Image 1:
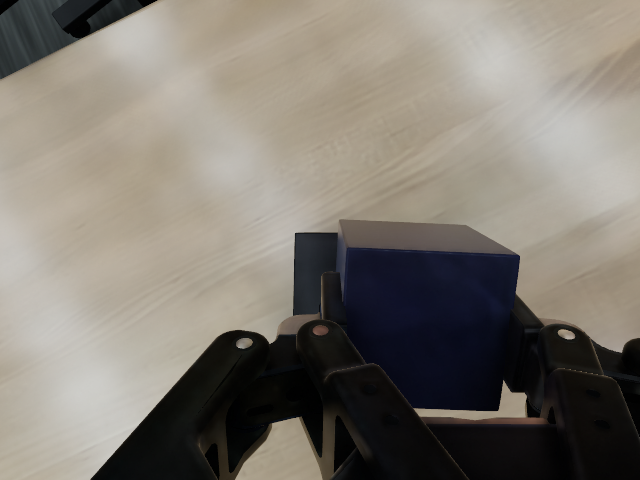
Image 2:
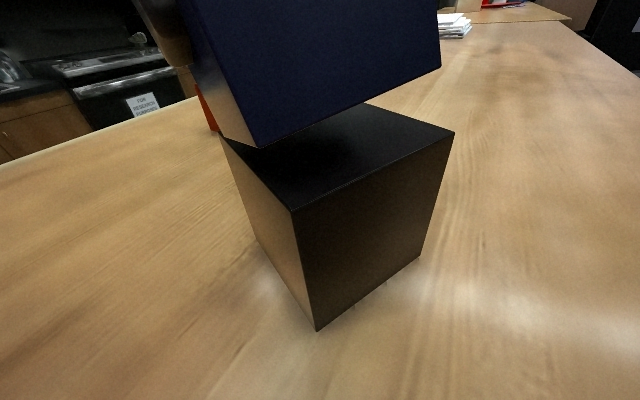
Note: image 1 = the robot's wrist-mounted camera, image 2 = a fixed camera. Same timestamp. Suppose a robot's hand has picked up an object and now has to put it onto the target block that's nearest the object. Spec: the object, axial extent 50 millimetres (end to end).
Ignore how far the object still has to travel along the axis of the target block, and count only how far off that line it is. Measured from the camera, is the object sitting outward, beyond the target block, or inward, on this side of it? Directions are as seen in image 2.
Inward
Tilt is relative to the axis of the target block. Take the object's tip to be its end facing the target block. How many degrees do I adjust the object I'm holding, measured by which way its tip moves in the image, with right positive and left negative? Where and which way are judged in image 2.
-14°
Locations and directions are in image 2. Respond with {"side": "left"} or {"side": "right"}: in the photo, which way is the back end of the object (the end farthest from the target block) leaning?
{"side": "left"}
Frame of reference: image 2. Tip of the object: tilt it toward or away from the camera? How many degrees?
Away, 12°
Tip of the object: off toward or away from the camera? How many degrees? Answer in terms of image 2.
Toward, 12°
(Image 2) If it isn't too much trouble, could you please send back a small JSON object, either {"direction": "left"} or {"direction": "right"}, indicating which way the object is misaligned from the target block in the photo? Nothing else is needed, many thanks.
{"direction": "left"}
